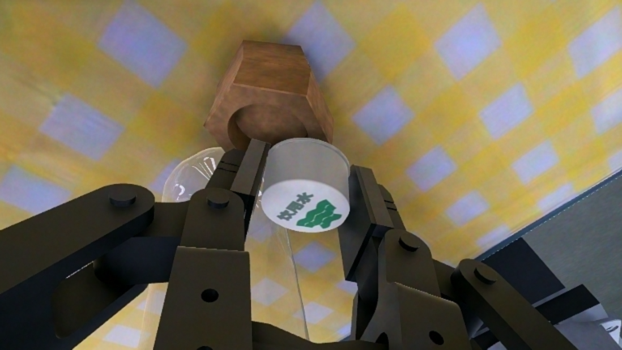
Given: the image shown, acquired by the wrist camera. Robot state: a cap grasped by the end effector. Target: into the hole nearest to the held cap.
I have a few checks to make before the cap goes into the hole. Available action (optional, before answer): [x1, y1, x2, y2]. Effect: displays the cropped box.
[120, 20, 440, 340]
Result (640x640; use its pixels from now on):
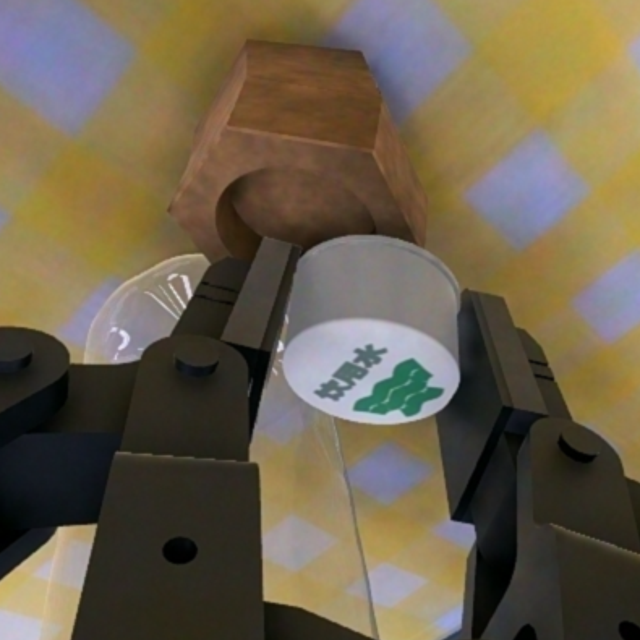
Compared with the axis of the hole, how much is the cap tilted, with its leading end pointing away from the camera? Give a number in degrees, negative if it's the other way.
-1.1
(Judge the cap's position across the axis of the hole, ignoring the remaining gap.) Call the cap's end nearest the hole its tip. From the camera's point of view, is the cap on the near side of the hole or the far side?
The near side.
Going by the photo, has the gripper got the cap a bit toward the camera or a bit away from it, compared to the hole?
A bit toward the camera, 3 mm.
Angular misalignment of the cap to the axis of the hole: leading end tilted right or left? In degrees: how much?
0.0°
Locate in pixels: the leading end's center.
(374, 296)
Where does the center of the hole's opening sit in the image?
(296, 233)
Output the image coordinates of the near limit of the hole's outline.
(304, 168)
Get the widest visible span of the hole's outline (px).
166 px
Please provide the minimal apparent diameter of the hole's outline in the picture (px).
117 px
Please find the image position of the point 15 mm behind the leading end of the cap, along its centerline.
(365, 363)
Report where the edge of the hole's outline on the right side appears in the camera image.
(376, 249)
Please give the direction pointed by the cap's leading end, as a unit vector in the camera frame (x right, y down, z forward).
[0.09, -0.77, 0.63]
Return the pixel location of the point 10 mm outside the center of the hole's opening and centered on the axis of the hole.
(287, 268)
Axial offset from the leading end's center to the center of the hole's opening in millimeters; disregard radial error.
15 mm
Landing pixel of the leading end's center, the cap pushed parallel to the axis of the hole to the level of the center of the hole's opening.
(382, 238)
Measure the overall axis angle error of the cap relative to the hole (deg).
1.1°
